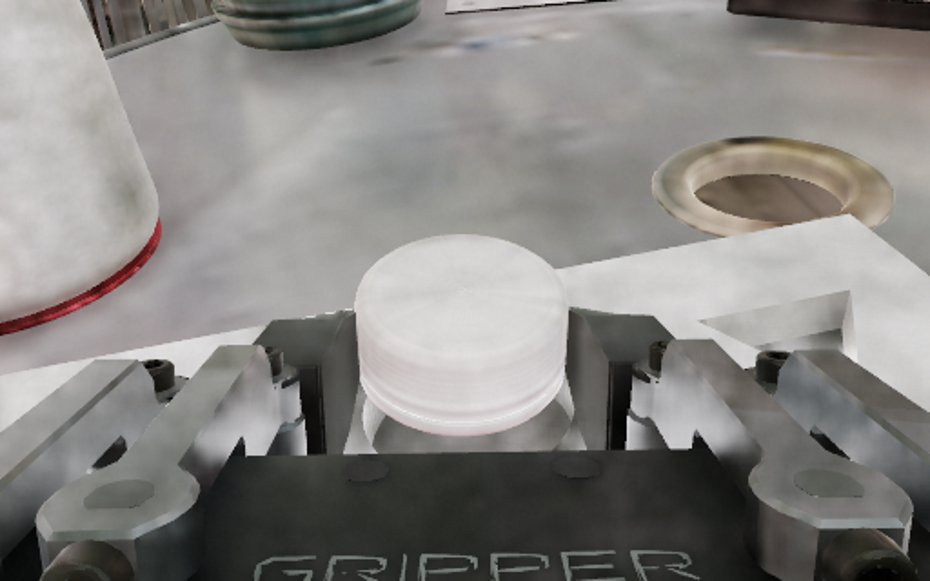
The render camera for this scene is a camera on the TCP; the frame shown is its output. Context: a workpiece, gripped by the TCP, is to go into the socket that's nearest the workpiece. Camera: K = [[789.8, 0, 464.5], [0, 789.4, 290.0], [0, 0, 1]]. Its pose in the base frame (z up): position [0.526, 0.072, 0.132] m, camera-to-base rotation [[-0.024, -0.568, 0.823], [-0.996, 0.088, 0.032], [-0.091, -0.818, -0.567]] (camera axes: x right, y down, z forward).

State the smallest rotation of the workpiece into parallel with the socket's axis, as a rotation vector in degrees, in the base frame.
[-5, 4, 0]

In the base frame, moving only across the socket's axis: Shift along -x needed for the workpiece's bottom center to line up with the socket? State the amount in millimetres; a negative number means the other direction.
5.9

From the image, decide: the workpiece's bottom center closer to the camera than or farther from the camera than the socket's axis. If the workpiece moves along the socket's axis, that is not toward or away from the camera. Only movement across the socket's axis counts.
Farther

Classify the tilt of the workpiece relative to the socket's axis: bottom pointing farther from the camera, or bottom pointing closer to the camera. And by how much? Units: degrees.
Farther, 4 degrees

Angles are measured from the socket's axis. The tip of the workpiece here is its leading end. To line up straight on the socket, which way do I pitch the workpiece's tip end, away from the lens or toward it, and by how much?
Toward the lens, 4°

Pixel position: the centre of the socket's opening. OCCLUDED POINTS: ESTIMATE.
(468, 401)

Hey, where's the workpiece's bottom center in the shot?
(461, 359)

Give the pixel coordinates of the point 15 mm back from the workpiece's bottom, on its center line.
(461, 303)

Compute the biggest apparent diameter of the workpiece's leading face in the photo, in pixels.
207 px

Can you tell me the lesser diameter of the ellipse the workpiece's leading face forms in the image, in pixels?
142 px

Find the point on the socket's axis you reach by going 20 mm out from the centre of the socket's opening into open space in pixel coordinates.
(458, 324)

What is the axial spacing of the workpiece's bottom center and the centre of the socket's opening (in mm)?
6.5 mm

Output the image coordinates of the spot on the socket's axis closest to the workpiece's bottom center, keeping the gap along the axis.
(465, 378)

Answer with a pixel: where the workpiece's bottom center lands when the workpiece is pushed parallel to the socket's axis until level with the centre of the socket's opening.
(464, 383)
